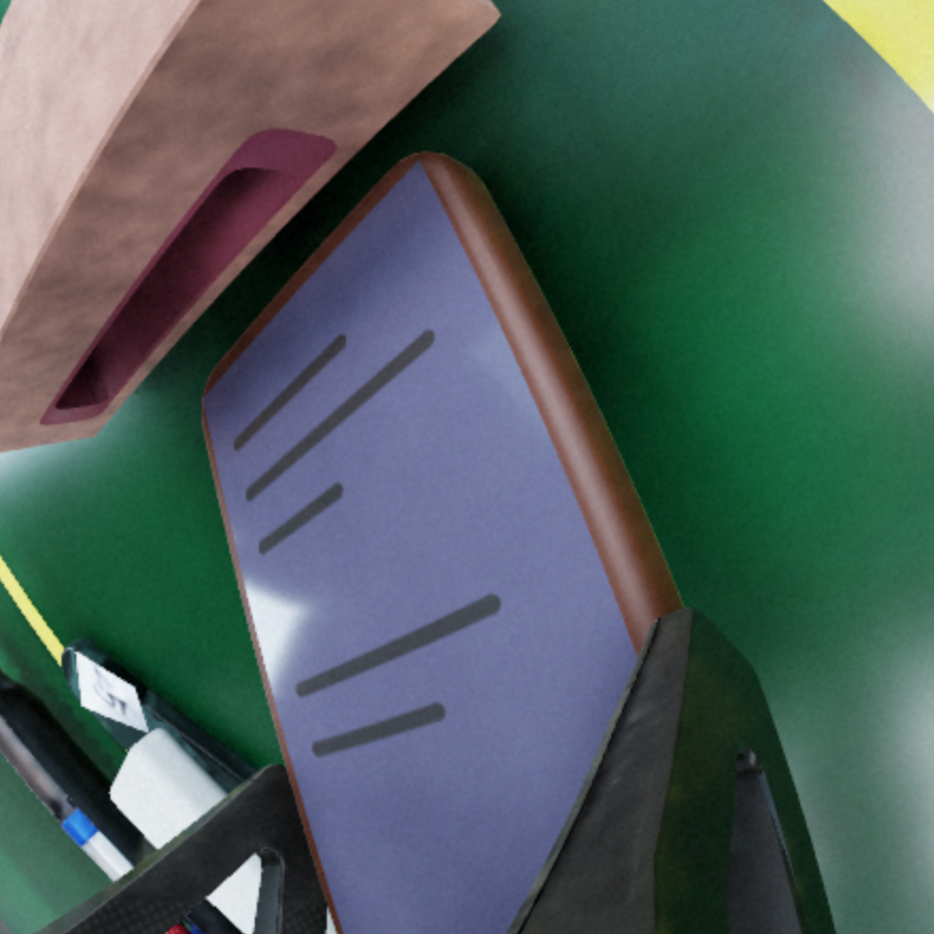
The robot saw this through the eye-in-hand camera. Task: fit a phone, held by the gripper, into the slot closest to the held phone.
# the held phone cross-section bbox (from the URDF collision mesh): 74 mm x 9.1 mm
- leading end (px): (307, 279)
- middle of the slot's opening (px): (151, 312)
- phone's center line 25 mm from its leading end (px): (345, 398)
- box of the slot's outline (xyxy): [51, 164, 305, 411]
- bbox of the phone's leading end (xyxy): [207, 147, 437, 379]
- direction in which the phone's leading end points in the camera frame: [-0.28, -0.87, 0.41]
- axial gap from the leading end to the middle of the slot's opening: 6.2 mm
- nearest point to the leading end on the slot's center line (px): (161, 341)
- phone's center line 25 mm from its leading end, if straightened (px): (363, 405)

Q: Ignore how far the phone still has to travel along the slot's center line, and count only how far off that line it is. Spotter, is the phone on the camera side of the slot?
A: Yes

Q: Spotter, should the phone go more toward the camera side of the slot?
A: No

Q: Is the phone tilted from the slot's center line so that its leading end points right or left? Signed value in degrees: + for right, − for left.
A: +6.5

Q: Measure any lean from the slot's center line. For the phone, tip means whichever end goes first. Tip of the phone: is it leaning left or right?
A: Right.

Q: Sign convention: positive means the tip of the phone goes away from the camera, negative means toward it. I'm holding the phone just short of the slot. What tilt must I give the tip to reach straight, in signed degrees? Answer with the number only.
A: -13.5
